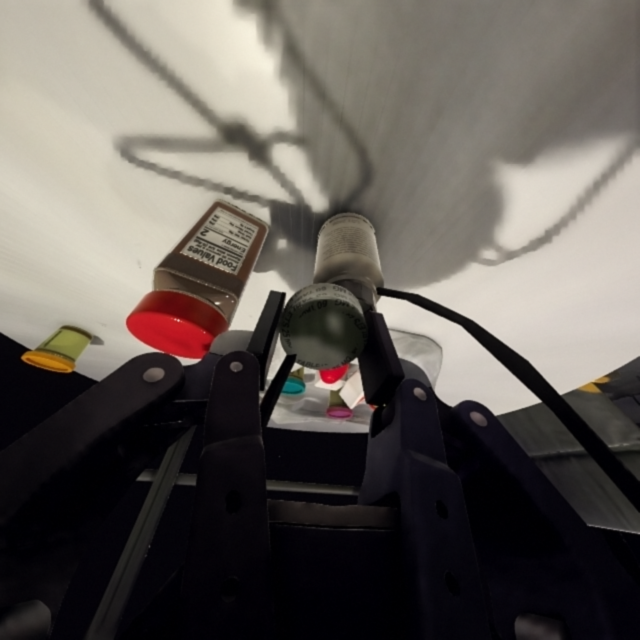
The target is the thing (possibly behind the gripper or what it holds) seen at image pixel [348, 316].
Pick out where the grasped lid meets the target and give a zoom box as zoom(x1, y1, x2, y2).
zoom(220, 220, 400, 400)
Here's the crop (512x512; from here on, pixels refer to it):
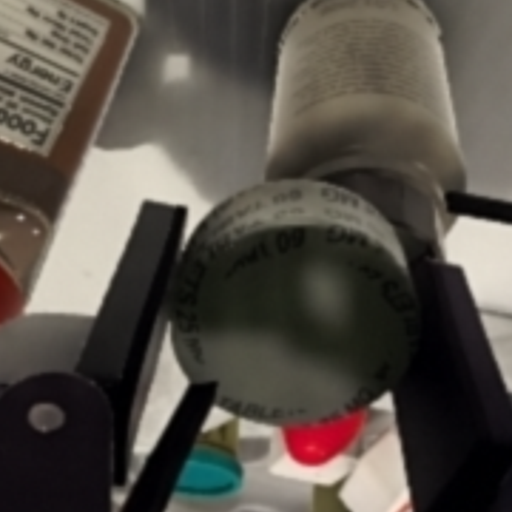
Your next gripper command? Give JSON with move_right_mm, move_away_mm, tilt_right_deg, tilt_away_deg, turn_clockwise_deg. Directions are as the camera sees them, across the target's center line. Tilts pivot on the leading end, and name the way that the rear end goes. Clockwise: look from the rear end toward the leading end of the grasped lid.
{"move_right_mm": 13.5, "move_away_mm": 15.3, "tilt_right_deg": -6, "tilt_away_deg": 21, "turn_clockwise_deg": 0}
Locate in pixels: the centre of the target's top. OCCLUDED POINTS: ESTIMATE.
(364, 273)
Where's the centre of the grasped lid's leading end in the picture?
(292, 286)
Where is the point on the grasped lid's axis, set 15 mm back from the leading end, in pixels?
(296, 338)
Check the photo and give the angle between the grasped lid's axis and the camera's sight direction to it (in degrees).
31.6°
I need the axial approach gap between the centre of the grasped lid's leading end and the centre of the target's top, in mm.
16 mm
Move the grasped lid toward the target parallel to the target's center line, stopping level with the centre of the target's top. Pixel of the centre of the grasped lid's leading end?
(296, 221)
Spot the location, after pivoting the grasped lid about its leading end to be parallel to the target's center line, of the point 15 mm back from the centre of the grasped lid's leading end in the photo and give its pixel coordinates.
(287, 361)
